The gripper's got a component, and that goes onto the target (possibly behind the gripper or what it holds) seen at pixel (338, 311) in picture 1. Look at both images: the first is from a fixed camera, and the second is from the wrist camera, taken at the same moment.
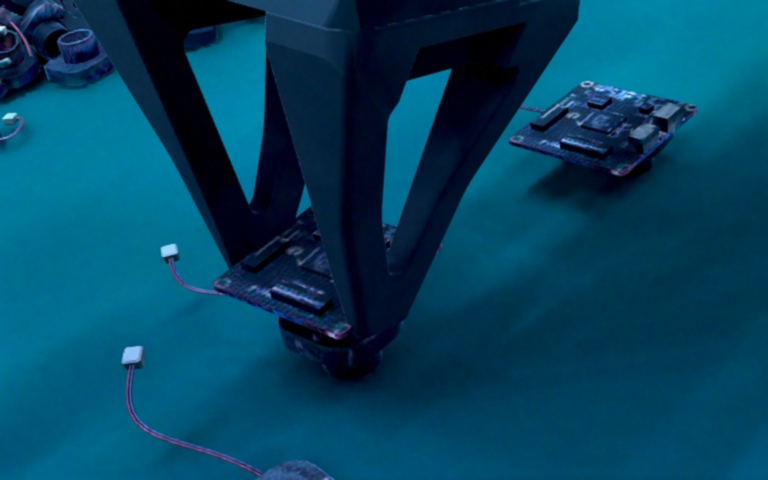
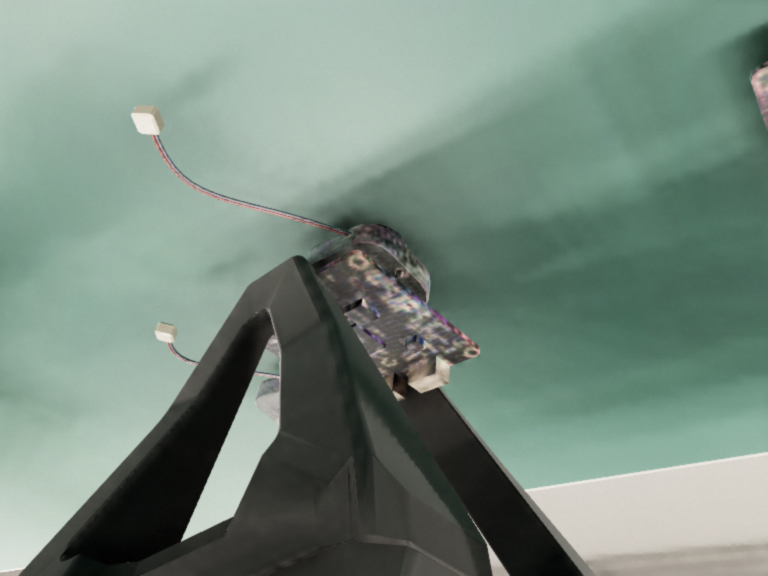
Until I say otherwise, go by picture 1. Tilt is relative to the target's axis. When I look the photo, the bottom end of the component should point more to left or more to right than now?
right
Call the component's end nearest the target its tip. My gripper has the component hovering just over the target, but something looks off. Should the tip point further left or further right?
Further right.
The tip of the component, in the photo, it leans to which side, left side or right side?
left
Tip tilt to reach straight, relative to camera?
2° toward the camera.
